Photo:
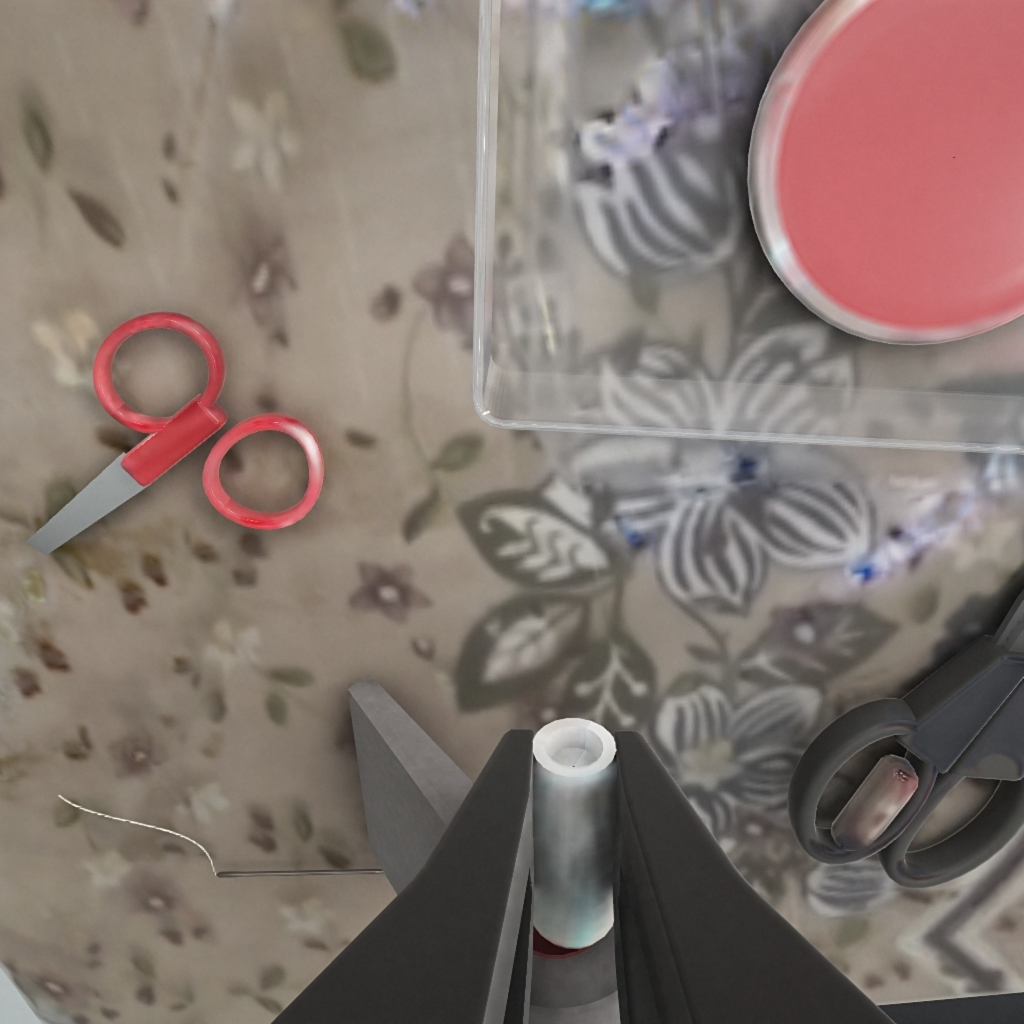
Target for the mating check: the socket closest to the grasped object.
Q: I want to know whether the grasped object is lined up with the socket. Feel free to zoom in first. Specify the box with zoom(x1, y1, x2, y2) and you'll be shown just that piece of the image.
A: zoom(420, 654, 790, 1024)
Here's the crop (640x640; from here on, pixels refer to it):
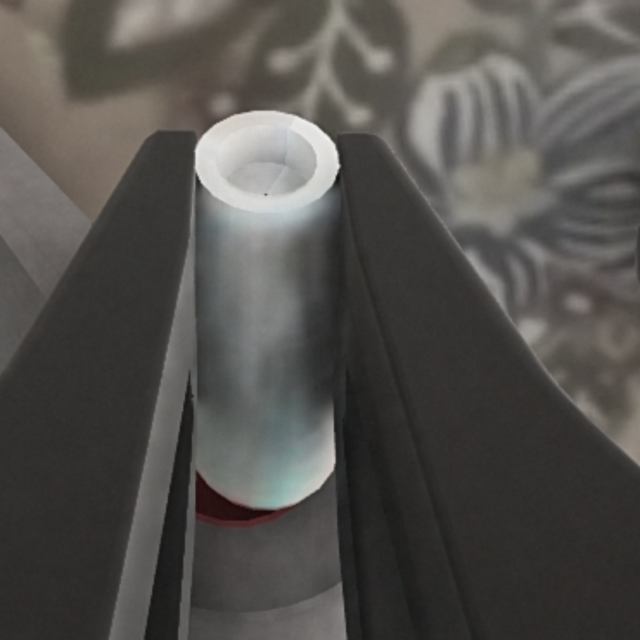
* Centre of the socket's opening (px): (233, 450)
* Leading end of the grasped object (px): (262, 453)
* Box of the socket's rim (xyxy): [155, 386, 311, 520]
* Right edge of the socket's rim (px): (312, 452)
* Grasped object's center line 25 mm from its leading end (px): (265, 197)
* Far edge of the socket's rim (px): (234, 385)
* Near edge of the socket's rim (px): (232, 521)
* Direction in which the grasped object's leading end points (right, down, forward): [0.02, 0.88, 0.48]
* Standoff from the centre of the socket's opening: 2.4 mm
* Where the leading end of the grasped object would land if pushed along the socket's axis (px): (262, 475)
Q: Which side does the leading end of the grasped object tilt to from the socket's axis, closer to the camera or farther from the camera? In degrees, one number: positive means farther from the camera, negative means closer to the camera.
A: 1
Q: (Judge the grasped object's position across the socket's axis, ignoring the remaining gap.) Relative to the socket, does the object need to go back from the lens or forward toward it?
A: Back from the lens, 2.0 mm.
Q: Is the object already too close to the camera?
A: Yes
